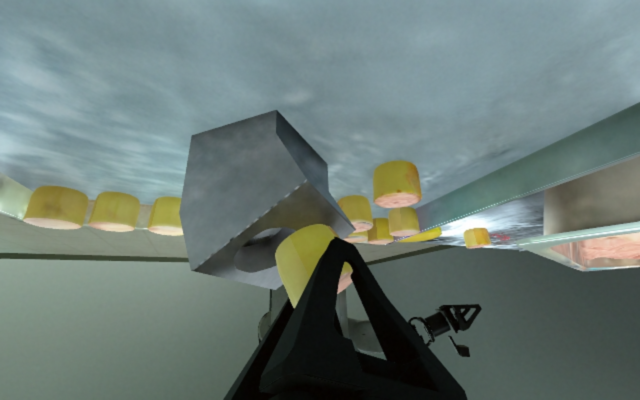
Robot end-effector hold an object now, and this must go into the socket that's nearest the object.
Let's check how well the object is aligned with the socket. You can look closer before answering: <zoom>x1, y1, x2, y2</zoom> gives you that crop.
<zoom>210, 130, 410, 330</zoom>
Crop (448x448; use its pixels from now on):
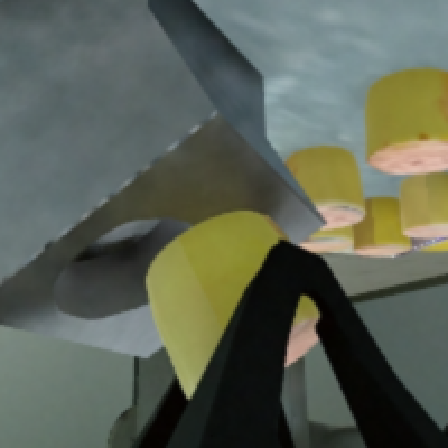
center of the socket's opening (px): x=129, y=271
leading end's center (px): x=206, y=246
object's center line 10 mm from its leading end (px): x=223, y=280
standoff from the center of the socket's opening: 4.2 mm
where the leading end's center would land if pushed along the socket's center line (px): x=199, y=234
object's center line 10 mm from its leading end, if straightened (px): x=223, y=278

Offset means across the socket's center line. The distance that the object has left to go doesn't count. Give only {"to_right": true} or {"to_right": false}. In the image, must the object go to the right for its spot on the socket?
{"to_right": false}

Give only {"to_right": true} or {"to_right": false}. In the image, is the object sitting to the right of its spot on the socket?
{"to_right": true}

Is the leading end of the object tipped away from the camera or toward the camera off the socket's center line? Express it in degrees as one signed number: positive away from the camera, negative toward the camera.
-7

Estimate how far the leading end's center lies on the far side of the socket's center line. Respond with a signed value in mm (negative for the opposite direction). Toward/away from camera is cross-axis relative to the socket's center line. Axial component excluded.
-0.8

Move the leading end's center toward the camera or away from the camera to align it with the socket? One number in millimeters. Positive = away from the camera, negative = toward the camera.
0.8
